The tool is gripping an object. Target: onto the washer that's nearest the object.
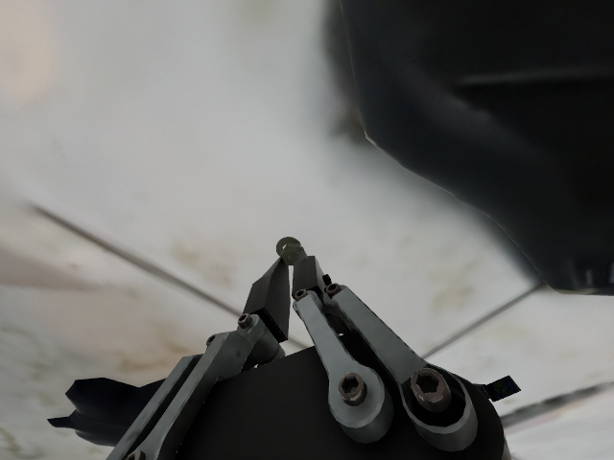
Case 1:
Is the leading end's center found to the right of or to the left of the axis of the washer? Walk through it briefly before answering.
Leading end at (293, 252), washer at (288, 249)
Gap along the axis ≈ 3.0 mm
Pushed straight on, it lands at (293, 249)
Its miss has a component of 4.6 px to the right
Scale that way ≈ 1.47 px/mm
Offset = 4.6 / 1.47 = 3.1 mm
So: right
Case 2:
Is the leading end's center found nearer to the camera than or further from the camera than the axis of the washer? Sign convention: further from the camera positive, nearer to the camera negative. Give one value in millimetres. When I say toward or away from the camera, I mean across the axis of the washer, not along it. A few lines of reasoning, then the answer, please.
Leading end at (293, 252), washer at (288, 249)
Gap along the axis ≈ 3.0 mm
Pushed straight on, it lands at (293, 249)
Its miss has a component of 0.1 px further from the camera
Scale that way ≈ 1.24 px/mm
Offset = 0.1 / 1.24 = 0.1 mm
So: 0.1
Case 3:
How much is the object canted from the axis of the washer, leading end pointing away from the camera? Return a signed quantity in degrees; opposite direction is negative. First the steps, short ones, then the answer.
If it were straight, the object would be seen about 33° from end-on
It's seen about 28° from end-on
Its rear end leans 33 - 28 = 5° nearer to the camera, so its leading end points further from the camera
So: 5
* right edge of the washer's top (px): (301, 250)
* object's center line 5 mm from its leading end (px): (293, 255)
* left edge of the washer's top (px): (275, 248)
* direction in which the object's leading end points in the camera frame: [-0.03, -0.38, 0.92]
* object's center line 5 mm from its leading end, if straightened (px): (293, 256)
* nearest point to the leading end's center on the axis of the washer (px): (288, 251)
